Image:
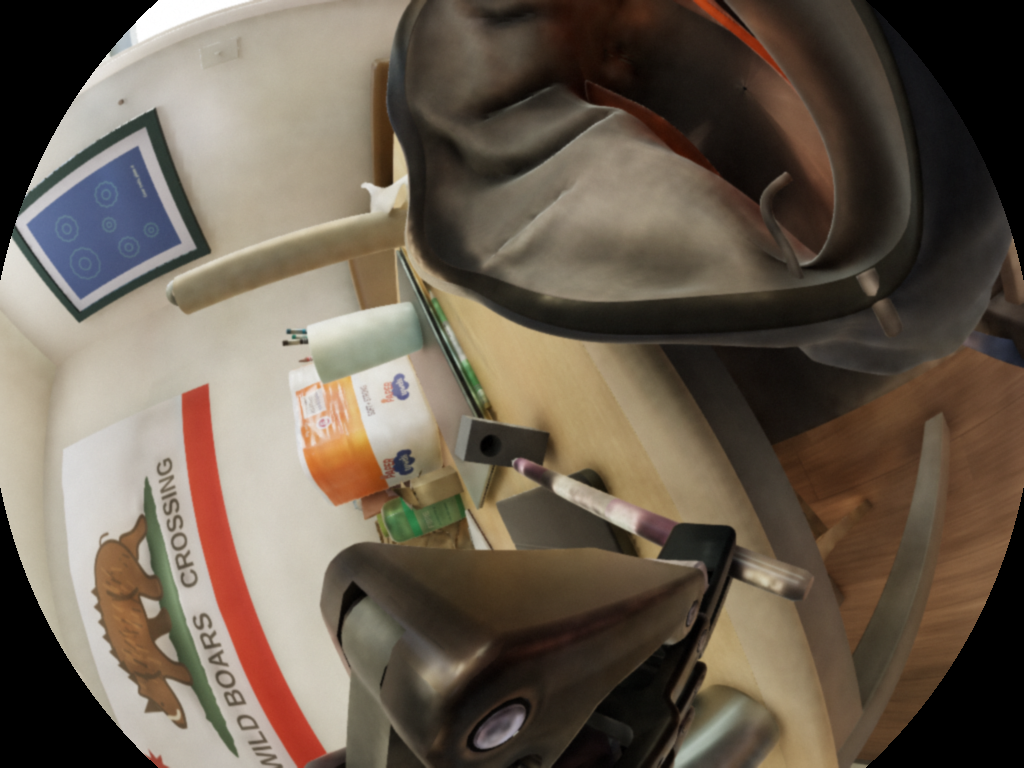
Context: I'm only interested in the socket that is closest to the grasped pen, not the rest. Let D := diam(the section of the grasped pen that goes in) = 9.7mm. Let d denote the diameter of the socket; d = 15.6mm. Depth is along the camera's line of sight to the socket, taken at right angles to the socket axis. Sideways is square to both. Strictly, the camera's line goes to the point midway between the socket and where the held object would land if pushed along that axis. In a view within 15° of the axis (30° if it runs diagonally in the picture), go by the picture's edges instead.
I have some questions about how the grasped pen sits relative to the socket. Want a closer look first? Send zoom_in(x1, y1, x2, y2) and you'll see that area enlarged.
zoom_in(470, 410, 570, 510)
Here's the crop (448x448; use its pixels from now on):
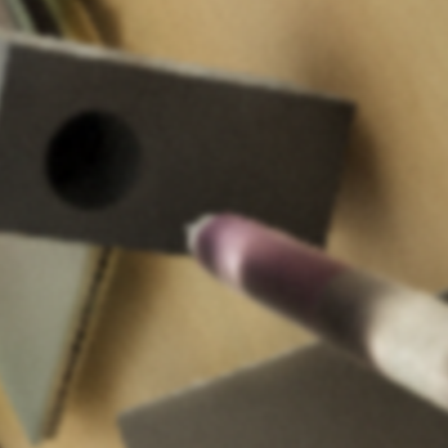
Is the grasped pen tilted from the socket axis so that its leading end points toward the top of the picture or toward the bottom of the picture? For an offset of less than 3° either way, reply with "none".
none
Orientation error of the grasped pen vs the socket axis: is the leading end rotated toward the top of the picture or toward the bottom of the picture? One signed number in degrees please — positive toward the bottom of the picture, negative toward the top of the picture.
+1
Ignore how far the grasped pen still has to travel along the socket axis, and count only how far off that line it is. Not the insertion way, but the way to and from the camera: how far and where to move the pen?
10 mm closer to the camera
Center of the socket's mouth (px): [94, 160]
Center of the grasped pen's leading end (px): [188, 227]
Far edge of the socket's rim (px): [134, 184]
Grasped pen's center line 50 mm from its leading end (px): [370, 317]
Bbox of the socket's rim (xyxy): [45, 110, 141, 210]
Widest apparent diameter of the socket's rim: 102 px
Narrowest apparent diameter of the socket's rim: 94 px
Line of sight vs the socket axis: 24°
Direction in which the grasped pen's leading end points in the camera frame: [-0.43, -0.03, 0.90]
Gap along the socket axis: 18 mm
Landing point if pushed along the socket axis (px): [140, 200]
